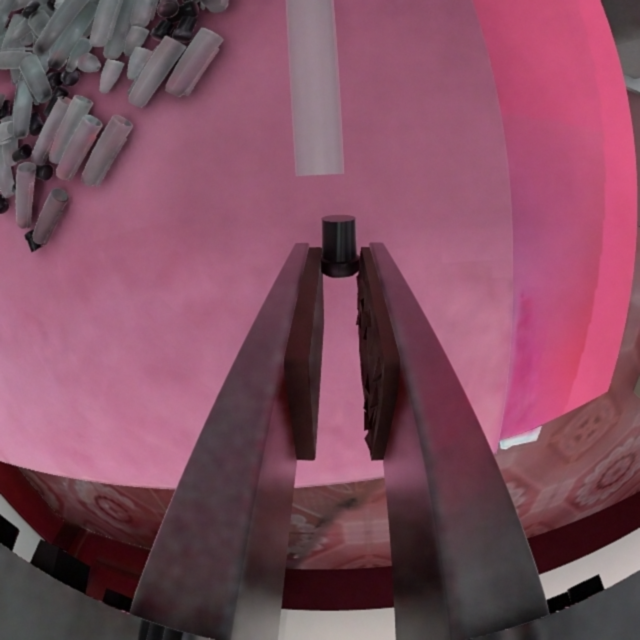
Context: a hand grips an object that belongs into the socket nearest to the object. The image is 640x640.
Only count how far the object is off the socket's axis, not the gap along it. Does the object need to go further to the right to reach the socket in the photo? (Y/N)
N

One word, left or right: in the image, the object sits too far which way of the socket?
right

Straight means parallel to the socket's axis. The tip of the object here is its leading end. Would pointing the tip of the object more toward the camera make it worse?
Yes
